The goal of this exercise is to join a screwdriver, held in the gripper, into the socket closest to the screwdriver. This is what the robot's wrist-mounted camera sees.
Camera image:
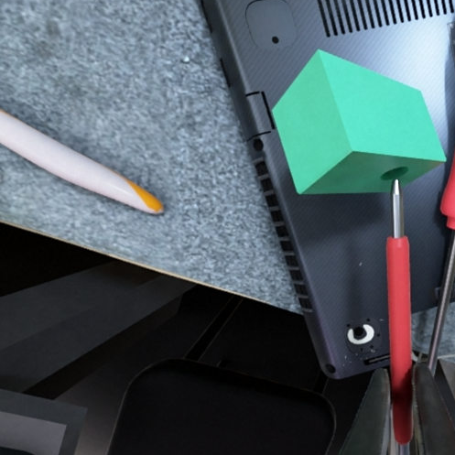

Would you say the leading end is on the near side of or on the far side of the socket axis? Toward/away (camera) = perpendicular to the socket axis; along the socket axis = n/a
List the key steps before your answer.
Leading end at [395, 179], socket at [394, 173]
Gap along the axis ≈ 0.6 mm
Pushed straight in, it lands at [395, 177]
Its miss has a component of 3.8 px to the far side
Scale that way ≈ 1.1 px/mm
Offset = 3.8 / 1.1 = 3.5 mm
Answer: far side
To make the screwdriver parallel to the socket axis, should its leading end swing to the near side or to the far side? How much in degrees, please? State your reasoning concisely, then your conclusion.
If it were straight, the screwdriver would be seen about 73° from end-on
It's seen about 89° from end-on
Its tail end leans 89 - 73 = 16° to the far side, so its leading end points to the near side
Answer: far side, 16°
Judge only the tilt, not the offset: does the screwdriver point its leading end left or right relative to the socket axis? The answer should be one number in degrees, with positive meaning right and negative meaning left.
18
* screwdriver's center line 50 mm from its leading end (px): [400, 343]
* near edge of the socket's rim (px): [392, 168]
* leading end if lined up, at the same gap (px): [395, 175]
